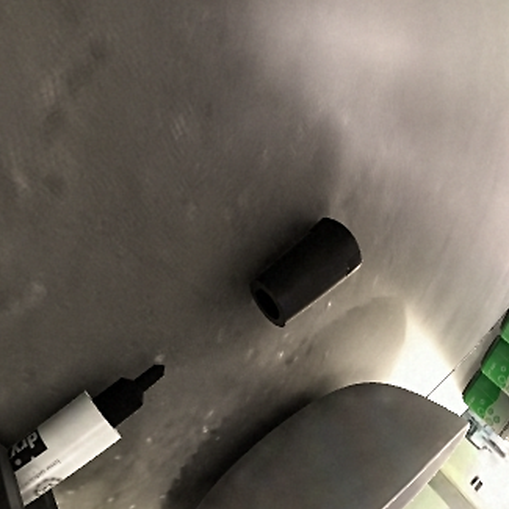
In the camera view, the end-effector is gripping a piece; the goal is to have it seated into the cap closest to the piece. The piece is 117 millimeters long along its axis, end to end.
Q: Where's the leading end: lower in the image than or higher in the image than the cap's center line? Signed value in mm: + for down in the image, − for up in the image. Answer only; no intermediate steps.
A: -3.0
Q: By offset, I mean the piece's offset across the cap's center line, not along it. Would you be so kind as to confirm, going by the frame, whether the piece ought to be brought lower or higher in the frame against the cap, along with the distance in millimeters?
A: Lower, 3.0 mm
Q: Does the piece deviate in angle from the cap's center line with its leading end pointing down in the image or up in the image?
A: Up
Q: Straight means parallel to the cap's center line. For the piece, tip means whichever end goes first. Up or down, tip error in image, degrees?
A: Up 5°
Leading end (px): (165, 365)
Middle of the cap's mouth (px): (267, 303)
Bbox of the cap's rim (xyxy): [255, 288, 279, 319]
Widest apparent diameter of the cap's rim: 37 px
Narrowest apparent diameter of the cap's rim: 13 px
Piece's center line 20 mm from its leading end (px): (106, 412)
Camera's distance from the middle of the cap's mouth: 13.5 cm
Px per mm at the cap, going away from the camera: 1.2
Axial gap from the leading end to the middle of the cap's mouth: 34.2 mm
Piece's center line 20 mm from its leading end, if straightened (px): (102, 407)
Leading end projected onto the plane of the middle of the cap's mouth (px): (262, 293)
